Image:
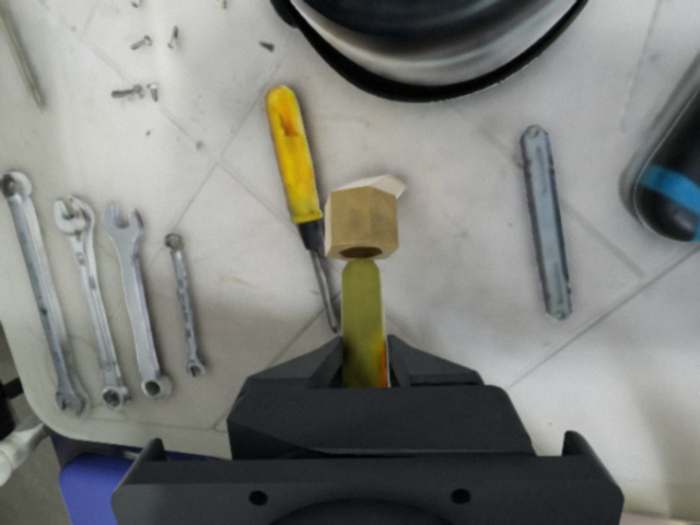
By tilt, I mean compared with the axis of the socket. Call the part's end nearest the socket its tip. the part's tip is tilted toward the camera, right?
no
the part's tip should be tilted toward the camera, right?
yes
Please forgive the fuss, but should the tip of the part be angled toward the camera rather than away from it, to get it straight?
Yes
